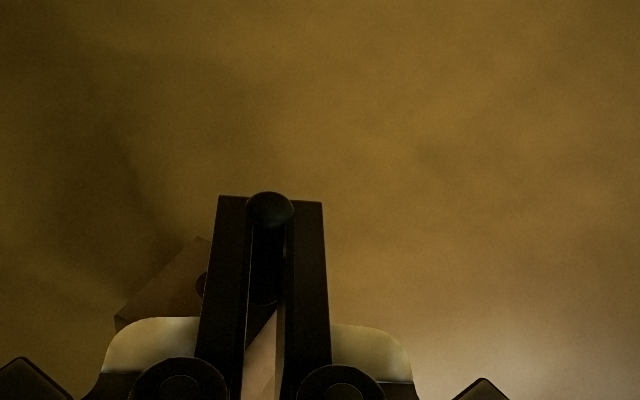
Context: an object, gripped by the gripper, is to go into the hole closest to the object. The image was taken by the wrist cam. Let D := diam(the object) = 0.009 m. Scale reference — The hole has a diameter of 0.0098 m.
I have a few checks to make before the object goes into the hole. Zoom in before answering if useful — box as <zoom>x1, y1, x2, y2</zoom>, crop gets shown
<zoom>130, 140, 370, 380</zoom>
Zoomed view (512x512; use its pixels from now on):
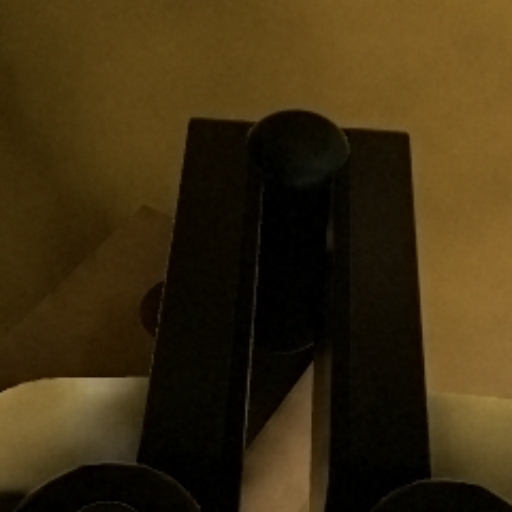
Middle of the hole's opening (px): [190, 310]
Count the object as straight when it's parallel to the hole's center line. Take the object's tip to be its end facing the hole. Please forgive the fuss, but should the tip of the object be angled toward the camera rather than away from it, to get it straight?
Yes
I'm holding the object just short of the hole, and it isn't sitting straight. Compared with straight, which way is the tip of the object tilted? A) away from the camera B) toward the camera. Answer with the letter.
A
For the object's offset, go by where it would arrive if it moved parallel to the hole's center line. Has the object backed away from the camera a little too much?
No
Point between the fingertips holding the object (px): [289, 210]
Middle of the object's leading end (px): [280, 324]
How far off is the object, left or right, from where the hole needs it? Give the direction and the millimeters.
8.7 mm right
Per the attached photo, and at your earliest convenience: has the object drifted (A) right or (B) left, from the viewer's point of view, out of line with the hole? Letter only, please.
A
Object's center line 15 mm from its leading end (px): [291, 215]
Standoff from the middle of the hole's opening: 1.3 mm
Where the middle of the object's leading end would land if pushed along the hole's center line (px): [279, 334]
